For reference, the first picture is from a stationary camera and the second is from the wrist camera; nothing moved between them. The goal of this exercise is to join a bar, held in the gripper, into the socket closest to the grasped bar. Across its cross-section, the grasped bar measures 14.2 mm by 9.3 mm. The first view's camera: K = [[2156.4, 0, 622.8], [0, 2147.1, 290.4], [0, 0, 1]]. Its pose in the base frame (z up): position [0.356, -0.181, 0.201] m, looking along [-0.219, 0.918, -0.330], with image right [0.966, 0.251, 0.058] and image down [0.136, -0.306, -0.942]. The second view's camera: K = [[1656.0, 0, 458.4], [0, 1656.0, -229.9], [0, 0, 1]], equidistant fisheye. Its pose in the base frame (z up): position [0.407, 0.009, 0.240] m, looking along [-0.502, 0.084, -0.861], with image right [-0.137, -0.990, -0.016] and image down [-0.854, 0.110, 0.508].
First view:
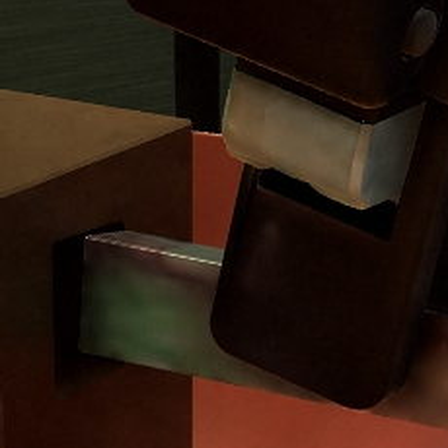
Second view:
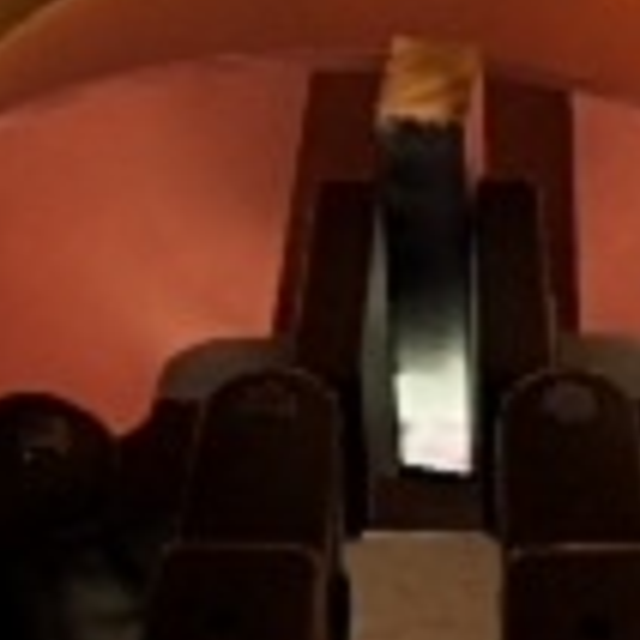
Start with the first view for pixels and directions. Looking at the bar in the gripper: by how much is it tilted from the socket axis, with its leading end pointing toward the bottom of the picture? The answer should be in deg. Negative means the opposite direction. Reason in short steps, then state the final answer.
Leading end at [101, 287]
30 mm back along its center line: [328, 336]
If it were straight, that would be at [330, 331]
The difference has a component of 5.1 px toward the bottom of the picture
At about 8.85 px/mm, that's 5.1 / 8.85 = 0.6 mm
Its back end leans asin(0.6 / 30) = 1° that way, so its leading end points toward the top of the picture
=> -1
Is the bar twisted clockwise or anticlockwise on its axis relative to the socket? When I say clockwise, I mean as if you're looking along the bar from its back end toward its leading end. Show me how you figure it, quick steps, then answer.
Across its leading end, its midline runs from [98, 344] to [105, 229]
Matched to the socket, that would run from [101, 343] to [101, 230]
So it's rolled about 6° clockwise
=> clockwise
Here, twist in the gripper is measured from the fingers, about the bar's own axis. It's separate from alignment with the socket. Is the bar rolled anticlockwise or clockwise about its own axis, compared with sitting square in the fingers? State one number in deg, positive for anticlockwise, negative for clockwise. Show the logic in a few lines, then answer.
Across its leading end, its midline runs from [98, 344] to [105, 229]
Square in the fingers, that would run from [103, 342] to [100, 231]
So it's rolled about 8° clockwise
=> -8
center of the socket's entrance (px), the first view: [90, 306]
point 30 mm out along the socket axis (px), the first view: [316, 351]
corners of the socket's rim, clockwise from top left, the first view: [51, 244], [124, 212], [126, 365], [55, 404]
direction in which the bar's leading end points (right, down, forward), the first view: [-0.93, -0.19, 0.32]
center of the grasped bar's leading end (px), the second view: [443, 427]
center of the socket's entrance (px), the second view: [441, 418]
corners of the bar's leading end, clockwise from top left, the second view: [415, 381], [488, 388], [473, 475], [397, 467]
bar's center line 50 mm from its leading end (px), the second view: [431, 132]
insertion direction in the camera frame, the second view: [0.03, 0.86, 0.51]
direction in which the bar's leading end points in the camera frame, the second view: [0.02, 0.87, 0.50]
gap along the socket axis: 1.9 mm
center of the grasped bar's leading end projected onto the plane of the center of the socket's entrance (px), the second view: [444, 436]
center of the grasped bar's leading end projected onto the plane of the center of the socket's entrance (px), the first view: [87, 284]
